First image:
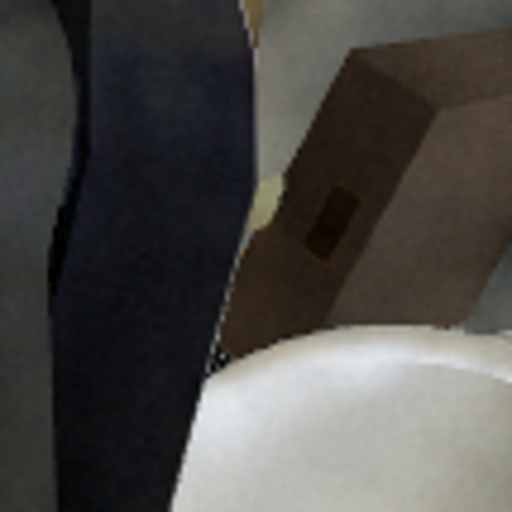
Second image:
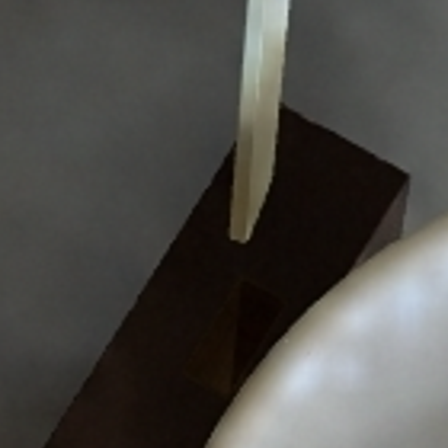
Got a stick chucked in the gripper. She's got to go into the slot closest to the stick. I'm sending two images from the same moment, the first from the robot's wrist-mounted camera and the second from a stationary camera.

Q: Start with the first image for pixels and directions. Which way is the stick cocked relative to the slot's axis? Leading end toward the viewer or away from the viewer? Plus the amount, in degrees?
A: Unclear from this view: probably between 24° toward and 6° away. I'd look again from closer, or from another side.
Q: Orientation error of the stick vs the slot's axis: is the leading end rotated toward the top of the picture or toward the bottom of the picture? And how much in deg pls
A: Can't tell exactly from this view: probably between 20° up and 10° down. A closer look or another angle would help.
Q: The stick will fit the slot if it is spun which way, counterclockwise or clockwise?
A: clockwise
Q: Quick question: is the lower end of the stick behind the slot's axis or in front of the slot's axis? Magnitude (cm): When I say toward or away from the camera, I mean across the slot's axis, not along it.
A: In front, 0.21 cm
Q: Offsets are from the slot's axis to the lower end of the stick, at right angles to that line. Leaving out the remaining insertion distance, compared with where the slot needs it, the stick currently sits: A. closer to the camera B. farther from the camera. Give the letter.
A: A
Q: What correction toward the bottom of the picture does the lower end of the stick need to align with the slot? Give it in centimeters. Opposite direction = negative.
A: 0.48
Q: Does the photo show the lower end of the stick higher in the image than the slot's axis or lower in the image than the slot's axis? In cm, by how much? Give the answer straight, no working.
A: Higher, 0.48 cm
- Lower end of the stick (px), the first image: (274, 197)
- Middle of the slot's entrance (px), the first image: (331, 223)
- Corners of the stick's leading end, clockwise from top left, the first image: (278, 170), (288, 174), (271, 224), (261, 220)
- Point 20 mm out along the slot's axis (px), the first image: (256, 244)
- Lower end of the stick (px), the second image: (250, 211)
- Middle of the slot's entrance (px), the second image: (235, 336)
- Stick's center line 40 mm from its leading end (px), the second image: (266, 31)
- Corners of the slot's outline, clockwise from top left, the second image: (242, 278), (286, 302), (228, 396), (184, 371)
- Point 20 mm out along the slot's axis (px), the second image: (242, 258)
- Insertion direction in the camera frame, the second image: [0.04, 0.35, 0.93]
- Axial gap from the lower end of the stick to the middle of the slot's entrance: 1.67 cm
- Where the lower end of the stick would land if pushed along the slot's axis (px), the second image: (244, 278)
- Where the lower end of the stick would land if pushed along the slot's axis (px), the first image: (336, 182)
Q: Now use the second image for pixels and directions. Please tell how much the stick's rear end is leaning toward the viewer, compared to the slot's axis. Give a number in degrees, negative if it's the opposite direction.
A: 0
